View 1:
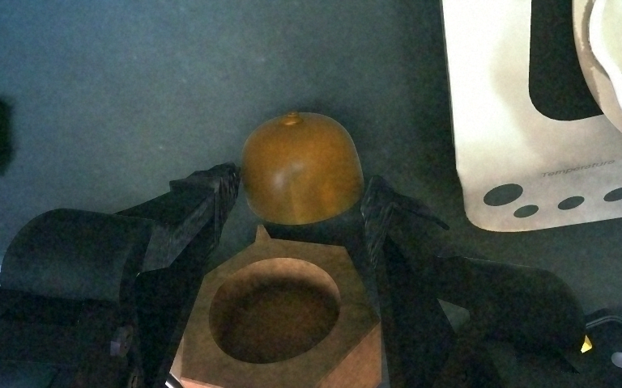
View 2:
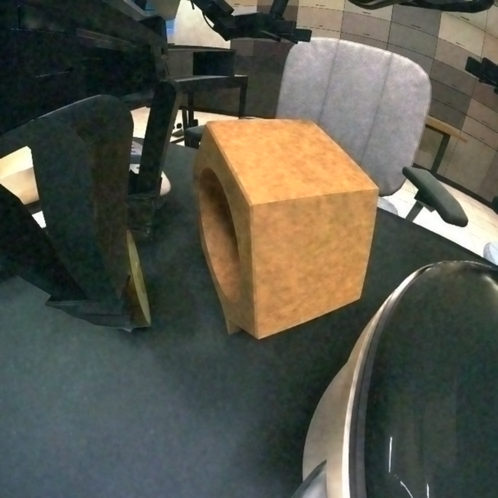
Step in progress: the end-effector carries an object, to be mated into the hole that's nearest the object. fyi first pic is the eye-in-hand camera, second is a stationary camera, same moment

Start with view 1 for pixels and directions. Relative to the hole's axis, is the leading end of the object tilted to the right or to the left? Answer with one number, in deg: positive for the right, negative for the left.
1

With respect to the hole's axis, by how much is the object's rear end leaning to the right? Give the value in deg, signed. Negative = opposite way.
-1

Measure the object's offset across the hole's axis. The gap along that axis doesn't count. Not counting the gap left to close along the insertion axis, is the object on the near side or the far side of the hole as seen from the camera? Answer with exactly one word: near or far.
far

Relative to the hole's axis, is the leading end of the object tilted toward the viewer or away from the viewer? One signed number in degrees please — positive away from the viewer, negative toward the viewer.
1

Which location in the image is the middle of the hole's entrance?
(274,301)

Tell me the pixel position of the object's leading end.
(305,189)

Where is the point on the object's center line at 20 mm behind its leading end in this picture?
(297,144)

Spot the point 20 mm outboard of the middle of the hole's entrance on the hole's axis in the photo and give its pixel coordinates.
(264,265)

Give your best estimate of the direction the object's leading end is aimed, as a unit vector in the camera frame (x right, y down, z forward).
[0.12, 0.81, 0.58]

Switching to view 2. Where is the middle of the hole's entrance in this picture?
(215,235)

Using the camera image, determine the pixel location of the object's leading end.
(141,277)

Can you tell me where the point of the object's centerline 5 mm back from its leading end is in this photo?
(131,279)

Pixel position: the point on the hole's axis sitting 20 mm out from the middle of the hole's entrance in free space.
(161,246)

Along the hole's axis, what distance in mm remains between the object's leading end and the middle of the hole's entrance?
33 mm

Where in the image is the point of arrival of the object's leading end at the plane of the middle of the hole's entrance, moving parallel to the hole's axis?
(208,261)

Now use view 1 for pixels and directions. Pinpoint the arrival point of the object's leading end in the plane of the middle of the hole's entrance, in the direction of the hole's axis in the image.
(314,250)
